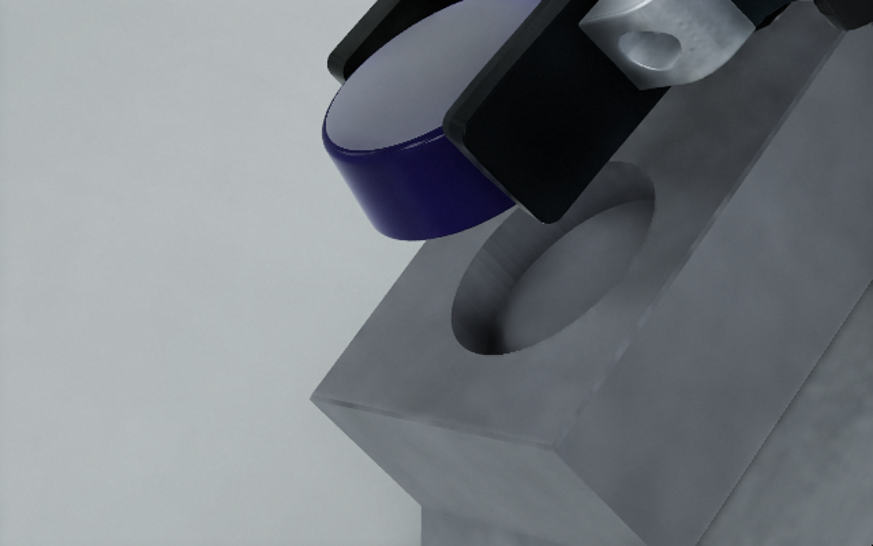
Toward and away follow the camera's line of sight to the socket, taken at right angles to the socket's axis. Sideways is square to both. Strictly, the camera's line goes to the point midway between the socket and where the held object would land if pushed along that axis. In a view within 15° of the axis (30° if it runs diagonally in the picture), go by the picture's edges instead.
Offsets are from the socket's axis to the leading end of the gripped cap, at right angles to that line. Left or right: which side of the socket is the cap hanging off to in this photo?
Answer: right
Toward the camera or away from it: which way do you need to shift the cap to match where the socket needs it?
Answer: Away
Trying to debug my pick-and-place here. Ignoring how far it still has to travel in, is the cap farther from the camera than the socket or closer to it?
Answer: Closer
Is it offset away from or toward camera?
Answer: Toward
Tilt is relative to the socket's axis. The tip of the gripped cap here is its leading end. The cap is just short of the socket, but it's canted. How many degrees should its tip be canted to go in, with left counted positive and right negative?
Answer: -10°
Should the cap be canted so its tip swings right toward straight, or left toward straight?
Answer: Right
